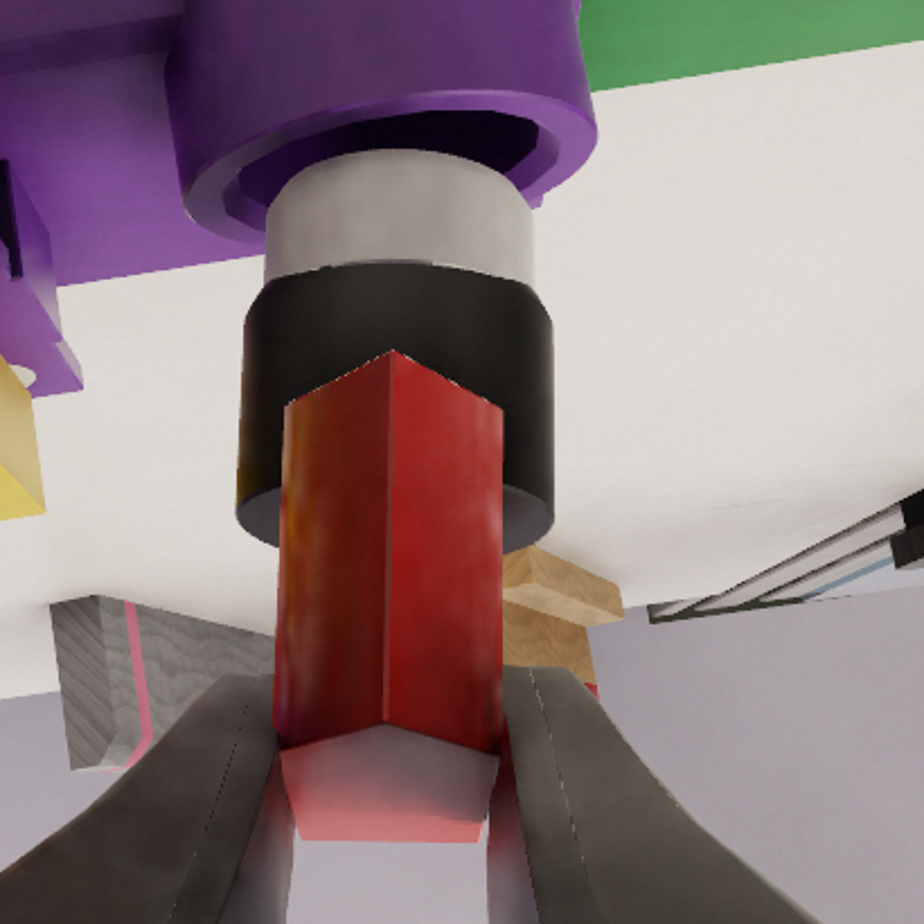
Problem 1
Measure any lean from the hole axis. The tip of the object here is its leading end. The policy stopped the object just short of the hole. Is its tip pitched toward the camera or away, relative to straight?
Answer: Its tip is pitched away from the camera.
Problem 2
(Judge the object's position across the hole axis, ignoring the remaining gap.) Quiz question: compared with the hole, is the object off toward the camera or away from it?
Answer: Toward it
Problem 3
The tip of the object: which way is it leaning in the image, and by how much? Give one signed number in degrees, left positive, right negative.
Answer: -10°
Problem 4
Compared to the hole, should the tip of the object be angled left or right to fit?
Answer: Left.
